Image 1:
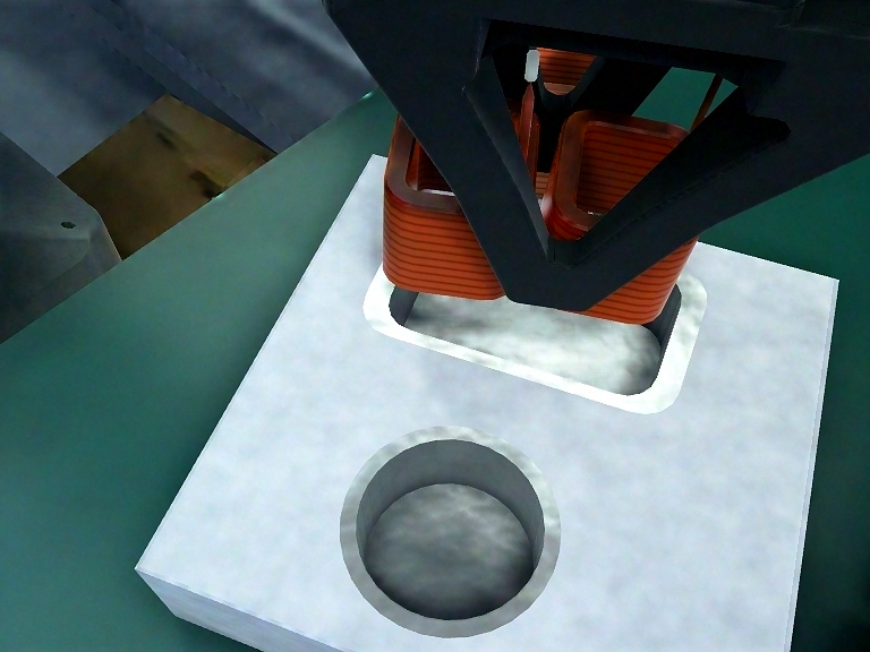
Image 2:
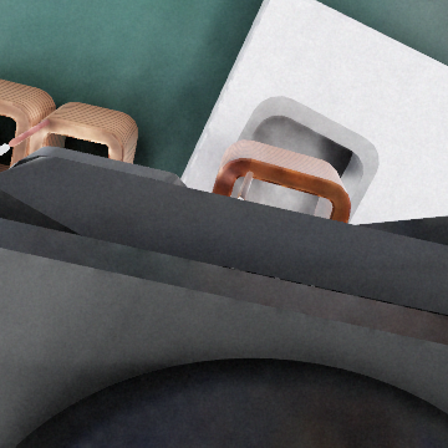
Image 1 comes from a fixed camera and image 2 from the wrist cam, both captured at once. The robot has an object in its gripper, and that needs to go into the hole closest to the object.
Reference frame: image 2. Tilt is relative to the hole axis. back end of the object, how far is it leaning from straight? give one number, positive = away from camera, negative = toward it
-4°
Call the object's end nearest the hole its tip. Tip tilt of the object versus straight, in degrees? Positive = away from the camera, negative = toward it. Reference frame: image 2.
+4°
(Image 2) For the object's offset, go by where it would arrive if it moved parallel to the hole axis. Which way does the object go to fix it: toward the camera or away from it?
Toward the camera, 2 mm.
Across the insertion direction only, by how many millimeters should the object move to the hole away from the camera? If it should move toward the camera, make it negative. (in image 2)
-2 mm
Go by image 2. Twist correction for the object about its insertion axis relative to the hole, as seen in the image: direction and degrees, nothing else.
clockwise 13°
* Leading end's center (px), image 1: (527, 246)
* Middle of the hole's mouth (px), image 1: (535, 297)
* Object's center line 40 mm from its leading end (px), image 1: (568, 77)
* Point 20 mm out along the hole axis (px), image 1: (546, 233)
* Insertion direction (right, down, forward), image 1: [0.00, 0.56, 0.83]
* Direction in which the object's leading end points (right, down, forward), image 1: [-0.07, 0.58, 0.81]
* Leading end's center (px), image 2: (261, 248)
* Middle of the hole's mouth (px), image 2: (273, 221)
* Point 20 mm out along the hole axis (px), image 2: (275, 253)
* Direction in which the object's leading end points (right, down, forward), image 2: [-0.02, -0.20, 0.98]
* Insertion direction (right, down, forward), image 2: [-0.03, -0.27, 0.96]
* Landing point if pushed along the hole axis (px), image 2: (260, 229)
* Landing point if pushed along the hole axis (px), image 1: (521, 285)
